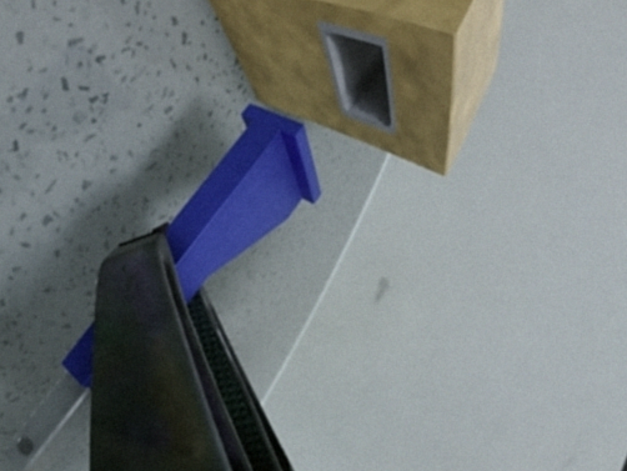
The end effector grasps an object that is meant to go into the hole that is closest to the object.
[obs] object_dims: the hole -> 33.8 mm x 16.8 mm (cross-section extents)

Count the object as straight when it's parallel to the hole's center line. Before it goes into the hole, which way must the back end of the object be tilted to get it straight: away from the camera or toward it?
The back end must be tilted 3° away from the camera.
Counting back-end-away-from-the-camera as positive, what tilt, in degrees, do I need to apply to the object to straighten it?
3 degrees
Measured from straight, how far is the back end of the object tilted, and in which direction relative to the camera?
3°, toward the camera
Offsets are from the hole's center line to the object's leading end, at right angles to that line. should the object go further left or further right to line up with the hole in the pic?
further right
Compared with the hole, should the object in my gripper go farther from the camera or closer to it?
It should go closer to the camera.
